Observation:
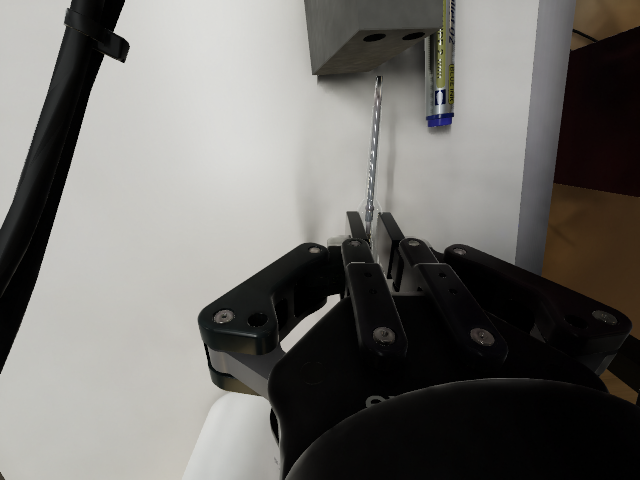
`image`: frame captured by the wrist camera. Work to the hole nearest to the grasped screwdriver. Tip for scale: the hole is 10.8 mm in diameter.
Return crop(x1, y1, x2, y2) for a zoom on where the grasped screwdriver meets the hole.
crop(320, 10, 490, 180)
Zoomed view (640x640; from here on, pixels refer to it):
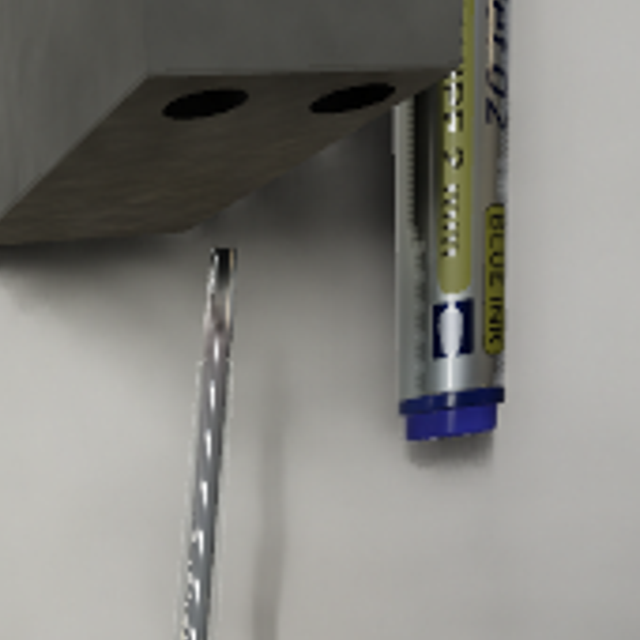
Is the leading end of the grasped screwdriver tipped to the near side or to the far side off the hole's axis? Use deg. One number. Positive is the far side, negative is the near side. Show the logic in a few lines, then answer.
If it were straight, the grasped screwdriver would be seen about 80° from end-on
It's seen about 77° from end-on
Its back end leans 80 - 77 = 3° to the near side, so its leading end points to the far side
Answer: 3
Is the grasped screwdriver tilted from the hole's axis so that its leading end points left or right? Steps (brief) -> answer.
Leading end at (224, 249)
30 mm back along its center line: (206, 488)
If it were straight, that would be at (235, 487)
The difference has a component of 29.0 px left
At about 7.32 px/mm, that's 29.0 / 7.32 = 4.0 mm
Its back end leans asin(4.0 / 30) = 8° that way, so its leading end points right
Answer: right
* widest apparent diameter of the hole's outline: 88 px
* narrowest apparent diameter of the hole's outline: 26 px
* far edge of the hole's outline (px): (205, 117)
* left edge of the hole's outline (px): (162, 112)
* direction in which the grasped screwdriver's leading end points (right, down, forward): [0.03, -0.96, -0.27]
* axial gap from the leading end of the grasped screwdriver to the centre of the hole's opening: 16.2 mm
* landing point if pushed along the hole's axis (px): (217, 107)
